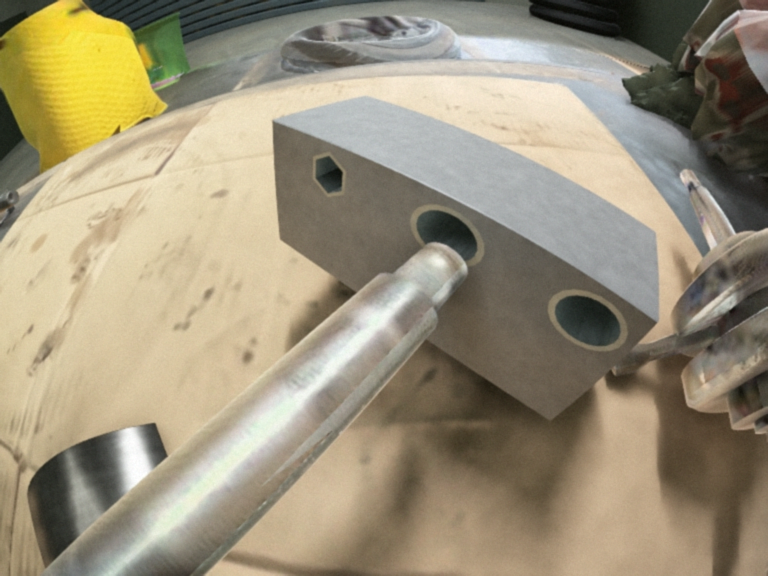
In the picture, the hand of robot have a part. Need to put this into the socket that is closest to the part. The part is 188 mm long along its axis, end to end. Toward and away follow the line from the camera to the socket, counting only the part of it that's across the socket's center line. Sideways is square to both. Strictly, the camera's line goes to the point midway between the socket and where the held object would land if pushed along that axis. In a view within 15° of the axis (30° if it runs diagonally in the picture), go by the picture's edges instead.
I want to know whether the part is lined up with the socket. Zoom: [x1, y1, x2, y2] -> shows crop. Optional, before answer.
[270, 100, 620, 450]
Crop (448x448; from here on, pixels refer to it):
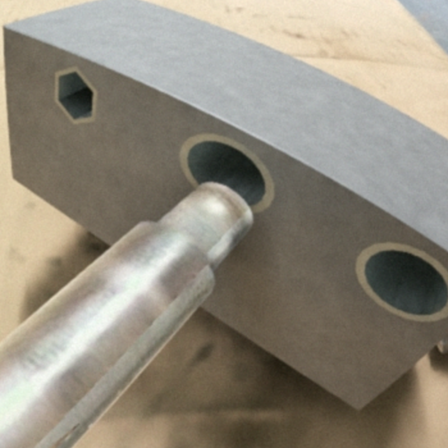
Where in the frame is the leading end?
(224, 206)
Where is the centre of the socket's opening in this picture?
(225, 174)
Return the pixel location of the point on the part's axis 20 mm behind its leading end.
(159, 271)
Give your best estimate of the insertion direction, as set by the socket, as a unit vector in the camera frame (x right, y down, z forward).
[0.60, -0.53, 0.60]
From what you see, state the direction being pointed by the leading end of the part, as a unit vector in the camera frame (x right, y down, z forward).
[0.61, -0.55, 0.57]
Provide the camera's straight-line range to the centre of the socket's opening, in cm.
8.4 cm
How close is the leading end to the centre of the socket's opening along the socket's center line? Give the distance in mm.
5.8 mm
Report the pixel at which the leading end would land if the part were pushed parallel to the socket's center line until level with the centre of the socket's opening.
(239, 191)
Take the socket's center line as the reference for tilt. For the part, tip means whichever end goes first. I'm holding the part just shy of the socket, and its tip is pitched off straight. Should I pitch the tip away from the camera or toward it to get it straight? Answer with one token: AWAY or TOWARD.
AWAY
